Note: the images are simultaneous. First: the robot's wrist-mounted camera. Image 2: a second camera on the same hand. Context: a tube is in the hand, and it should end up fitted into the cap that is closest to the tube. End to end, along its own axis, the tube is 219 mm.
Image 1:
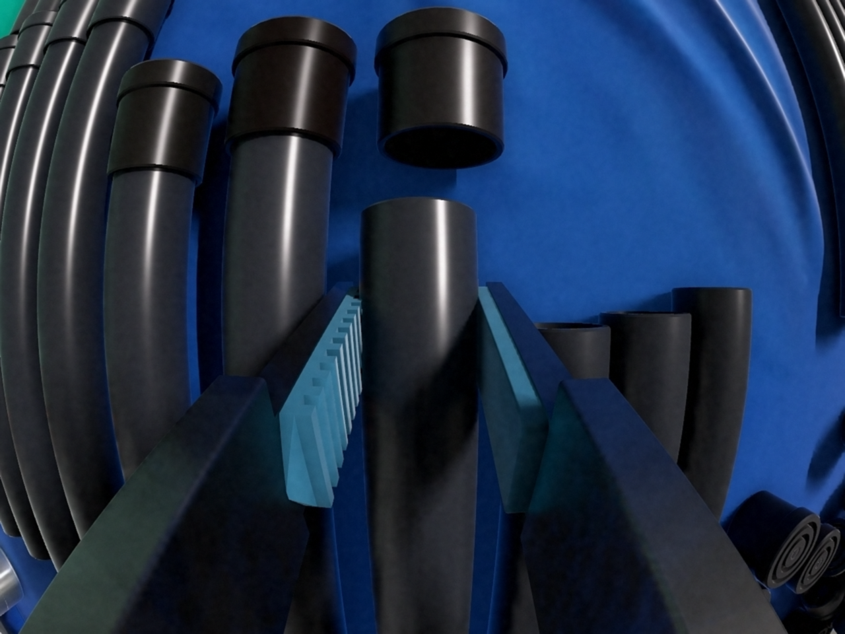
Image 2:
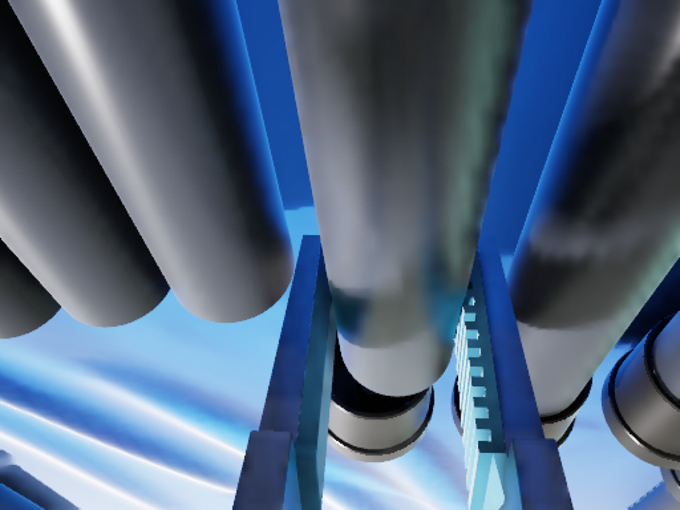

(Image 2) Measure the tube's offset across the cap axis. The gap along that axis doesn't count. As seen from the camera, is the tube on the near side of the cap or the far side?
near
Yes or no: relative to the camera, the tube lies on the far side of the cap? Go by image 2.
No
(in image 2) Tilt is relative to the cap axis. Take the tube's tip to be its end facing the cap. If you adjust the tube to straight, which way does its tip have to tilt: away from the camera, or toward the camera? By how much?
Toward the camera, 4 degrees
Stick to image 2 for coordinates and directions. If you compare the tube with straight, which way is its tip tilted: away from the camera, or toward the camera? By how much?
Away from the camera, 4 degrees
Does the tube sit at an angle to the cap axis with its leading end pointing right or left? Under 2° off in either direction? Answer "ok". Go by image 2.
ok
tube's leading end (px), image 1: (418, 214)
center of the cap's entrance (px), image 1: (440, 150)
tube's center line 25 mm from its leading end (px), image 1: (419, 330)
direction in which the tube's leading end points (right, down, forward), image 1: [-0.01, -1.00, 0.02]
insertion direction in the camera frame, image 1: [0.02, -1.00, -0.06]
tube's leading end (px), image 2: (396, 342)
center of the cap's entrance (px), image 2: (374, 361)
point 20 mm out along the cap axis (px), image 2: (375, 325)
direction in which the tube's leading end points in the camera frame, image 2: [0.06, 0.45, 0.89]
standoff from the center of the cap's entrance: 15.9 mm
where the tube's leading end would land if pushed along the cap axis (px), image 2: (393, 369)
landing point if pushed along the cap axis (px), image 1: (419, 146)
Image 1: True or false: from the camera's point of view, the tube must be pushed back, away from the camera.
True
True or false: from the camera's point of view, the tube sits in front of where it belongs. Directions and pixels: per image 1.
True
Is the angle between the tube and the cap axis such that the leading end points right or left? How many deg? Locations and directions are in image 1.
2° left
